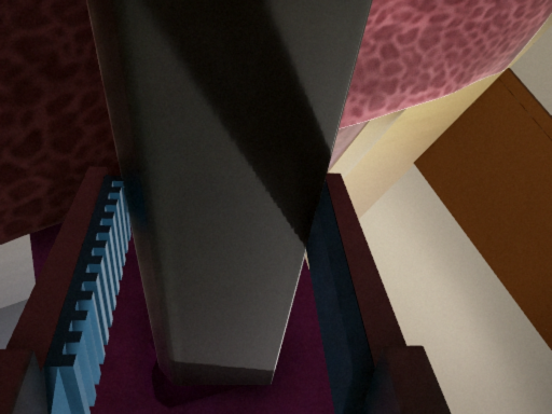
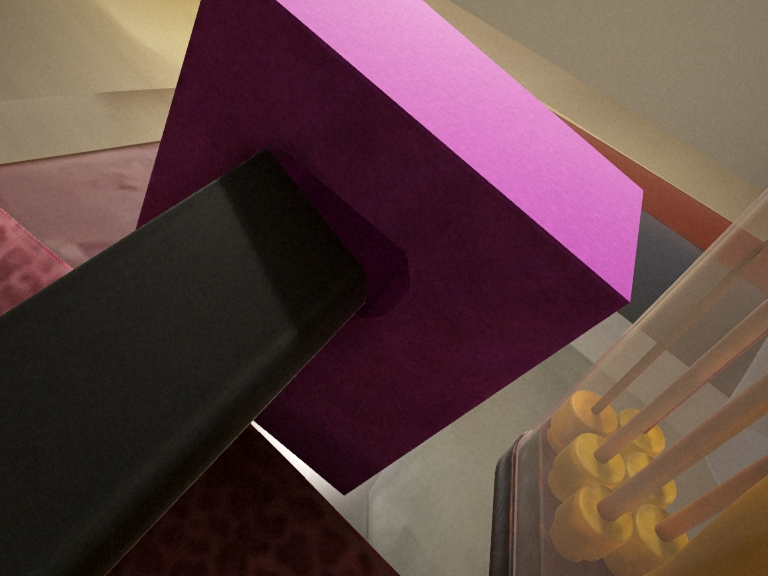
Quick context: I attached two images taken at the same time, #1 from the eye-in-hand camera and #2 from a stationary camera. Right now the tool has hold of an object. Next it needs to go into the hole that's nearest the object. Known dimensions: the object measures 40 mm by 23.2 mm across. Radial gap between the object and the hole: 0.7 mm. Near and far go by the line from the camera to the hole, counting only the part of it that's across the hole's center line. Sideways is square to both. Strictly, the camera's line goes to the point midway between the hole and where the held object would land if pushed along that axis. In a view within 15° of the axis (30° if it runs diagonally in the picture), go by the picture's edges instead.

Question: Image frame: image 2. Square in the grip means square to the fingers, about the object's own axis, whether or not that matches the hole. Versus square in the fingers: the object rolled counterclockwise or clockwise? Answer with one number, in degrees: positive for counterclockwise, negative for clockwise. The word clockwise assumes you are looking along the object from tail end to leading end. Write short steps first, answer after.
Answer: Across its leading end, its midline runs from [246, 170] to [357, 305]
Square in the fingers, that would run from [246, 170] to [357, 305]
So it's rolled about 0°
Answer: 0

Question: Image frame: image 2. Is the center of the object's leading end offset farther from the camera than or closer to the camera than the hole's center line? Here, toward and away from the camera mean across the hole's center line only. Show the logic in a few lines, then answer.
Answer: Leading end at [304, 240], hole at [332, 246]
Gap along the axis ≈ 3.9 mm
Pushed straight in, it lands at [312, 232]
Its miss has a component of 6.0 px farther from the camera
Scale that way ≈ 3.13 px/mm
Offset = 6.0 / 3.13 = 1.9 mm
Answer: Farther

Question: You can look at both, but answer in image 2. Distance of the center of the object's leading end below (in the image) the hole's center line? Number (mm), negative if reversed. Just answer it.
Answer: -5.5

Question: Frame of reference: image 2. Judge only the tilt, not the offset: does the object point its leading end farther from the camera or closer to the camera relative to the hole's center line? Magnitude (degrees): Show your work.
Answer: If it were straight, the object would be seen about 44° from end-on
It's seen about 57° from end-on
Its tail end leans 57 - 44 = 13° farther from the camera, so its leading end points closer to the camera
Answer: Closer, 13°

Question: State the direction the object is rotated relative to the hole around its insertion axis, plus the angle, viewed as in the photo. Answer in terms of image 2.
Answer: clockwise, 15°

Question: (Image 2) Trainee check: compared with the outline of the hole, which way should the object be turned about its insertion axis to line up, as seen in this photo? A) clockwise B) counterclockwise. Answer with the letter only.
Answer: B
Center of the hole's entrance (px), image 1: [200, 362]
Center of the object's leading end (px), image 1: [215, 354]
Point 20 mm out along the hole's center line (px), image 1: [199, 353]
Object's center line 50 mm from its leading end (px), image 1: [216, 285]
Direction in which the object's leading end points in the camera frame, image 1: [-0.10, 0.61, 0.79]
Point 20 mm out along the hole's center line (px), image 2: [286, 290]
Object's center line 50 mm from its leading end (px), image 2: [120, 393]
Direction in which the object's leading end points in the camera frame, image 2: [0.56, -0.59, 0.58]
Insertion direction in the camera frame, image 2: [0.41, -0.52, 0.75]
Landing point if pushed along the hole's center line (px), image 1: [215, 355]
